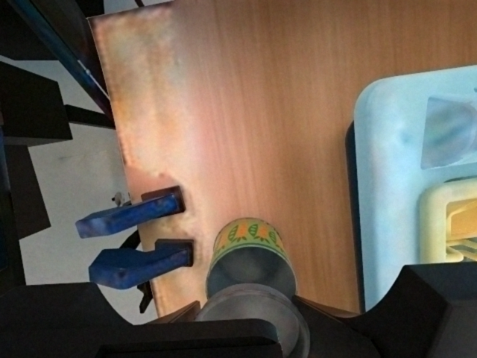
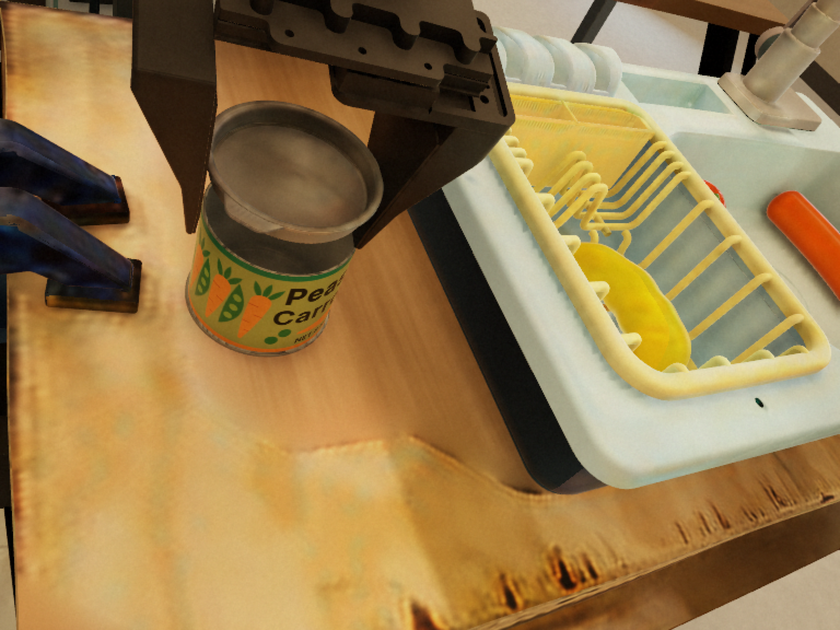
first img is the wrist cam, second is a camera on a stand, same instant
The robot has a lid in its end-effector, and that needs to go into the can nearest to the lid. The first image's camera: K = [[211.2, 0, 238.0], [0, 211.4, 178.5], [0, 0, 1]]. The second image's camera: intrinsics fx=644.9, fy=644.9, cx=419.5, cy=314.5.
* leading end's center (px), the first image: (248, 328)
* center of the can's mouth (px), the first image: (251, 288)
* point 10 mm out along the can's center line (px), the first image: (252, 298)
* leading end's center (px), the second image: (291, 181)
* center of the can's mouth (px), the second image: (284, 216)
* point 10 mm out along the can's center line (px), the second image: (289, 198)
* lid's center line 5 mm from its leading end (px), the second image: (295, 171)
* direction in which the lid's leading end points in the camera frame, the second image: [-0.39, 0.56, 0.74]
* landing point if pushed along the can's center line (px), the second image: (278, 228)
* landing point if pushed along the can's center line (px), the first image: (247, 298)
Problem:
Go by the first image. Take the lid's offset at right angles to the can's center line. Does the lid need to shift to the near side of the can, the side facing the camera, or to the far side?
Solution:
near
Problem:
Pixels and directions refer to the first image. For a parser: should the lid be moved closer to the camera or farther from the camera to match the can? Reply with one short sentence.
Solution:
It should be moved closer to the camera.
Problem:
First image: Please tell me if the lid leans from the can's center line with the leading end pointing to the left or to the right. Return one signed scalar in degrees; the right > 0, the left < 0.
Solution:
-1
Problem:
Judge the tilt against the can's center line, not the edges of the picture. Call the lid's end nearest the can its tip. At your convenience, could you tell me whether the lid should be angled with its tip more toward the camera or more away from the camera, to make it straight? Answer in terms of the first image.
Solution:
Away
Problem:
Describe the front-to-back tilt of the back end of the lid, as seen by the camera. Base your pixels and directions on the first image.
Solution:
Leaning away from the camera
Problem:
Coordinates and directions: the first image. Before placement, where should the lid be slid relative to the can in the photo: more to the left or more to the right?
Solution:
It should be slid more to the right.
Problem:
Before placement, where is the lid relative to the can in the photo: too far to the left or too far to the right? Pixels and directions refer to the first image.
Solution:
It's too far to the left.
